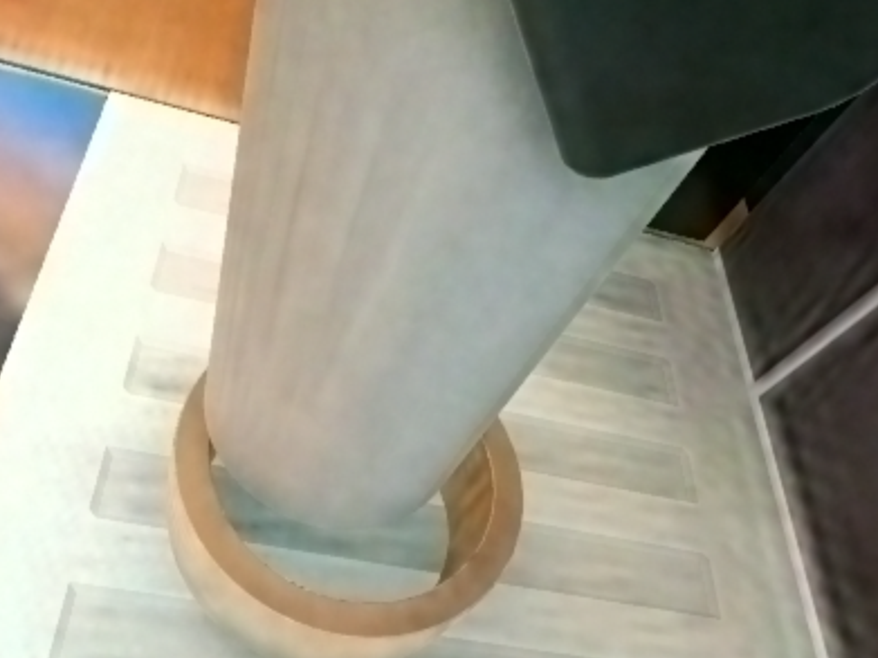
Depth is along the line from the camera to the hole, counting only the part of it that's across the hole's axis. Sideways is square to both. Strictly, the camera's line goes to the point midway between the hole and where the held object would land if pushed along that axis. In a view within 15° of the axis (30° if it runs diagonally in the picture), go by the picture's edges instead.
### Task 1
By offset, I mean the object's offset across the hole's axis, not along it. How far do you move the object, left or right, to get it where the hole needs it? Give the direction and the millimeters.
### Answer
4.7 mm right

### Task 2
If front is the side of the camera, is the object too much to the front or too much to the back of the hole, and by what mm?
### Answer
Too much to the back, 3.3 mm.

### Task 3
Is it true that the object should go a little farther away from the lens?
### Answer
No
